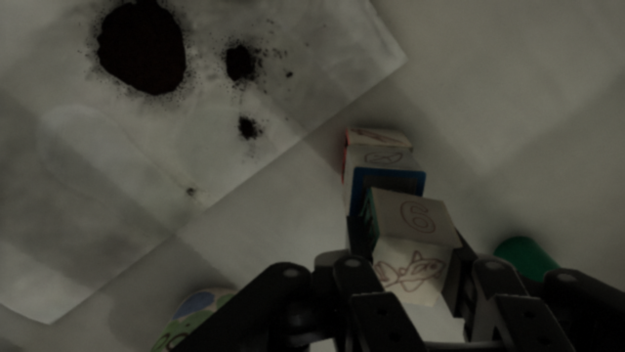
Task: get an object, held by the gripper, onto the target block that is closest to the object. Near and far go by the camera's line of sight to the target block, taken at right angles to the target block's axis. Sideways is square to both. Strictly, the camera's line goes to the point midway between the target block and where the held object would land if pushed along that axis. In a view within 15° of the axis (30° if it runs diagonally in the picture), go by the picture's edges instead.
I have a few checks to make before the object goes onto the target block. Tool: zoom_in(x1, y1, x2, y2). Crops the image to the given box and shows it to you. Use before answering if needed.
zoom_in(310, 140, 490, 320)
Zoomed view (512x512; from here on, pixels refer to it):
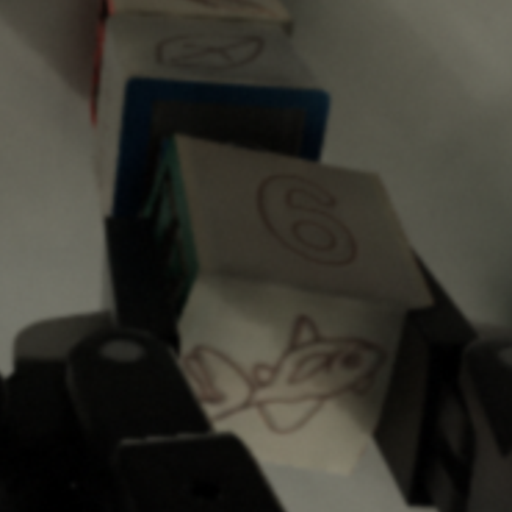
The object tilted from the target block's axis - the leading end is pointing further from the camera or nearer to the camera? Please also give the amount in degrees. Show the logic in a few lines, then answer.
If it were straight, the object would be seen about 31° from end-on
It's seen about 39° from end-on
Its tail end leans 39 - 31 = 8° further from the camera, so its leading end points nearer to the camera
Answer: nearer, 8°
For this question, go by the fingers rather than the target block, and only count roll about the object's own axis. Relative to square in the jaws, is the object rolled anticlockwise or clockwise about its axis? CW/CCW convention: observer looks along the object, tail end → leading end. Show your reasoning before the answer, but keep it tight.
Across its leading end, its midline runs from (143, 214) to (338, 251)
Square in the fingers, that would run from (139, 231) to (344, 234)
So it's rolled about 12° clockwise
Answer: clockwise
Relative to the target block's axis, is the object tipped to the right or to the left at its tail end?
left
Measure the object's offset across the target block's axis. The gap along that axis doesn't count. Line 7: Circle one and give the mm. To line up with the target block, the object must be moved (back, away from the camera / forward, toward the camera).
Forward, toward the camera, 8.0 mm
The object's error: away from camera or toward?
Away from the camera.
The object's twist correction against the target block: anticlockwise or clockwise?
The twist correction is anticlockwise.
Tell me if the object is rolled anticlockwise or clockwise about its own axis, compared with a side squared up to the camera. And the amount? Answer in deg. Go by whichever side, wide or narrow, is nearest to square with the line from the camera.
clockwise, 30°
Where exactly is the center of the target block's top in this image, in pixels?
(216, 176)
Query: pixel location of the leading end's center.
(242, 233)
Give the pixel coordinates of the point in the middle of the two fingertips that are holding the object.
(240, 284)
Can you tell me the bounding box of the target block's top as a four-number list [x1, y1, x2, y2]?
[104, 76, 335, 270]
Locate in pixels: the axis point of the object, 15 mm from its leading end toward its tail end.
(259, 302)
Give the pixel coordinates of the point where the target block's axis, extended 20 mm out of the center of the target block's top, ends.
(241, 244)
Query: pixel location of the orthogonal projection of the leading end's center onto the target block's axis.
(221, 189)
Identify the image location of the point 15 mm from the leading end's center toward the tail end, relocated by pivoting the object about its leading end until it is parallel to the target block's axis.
(262, 287)
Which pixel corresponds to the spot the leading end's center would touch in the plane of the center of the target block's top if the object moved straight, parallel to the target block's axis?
(237, 220)
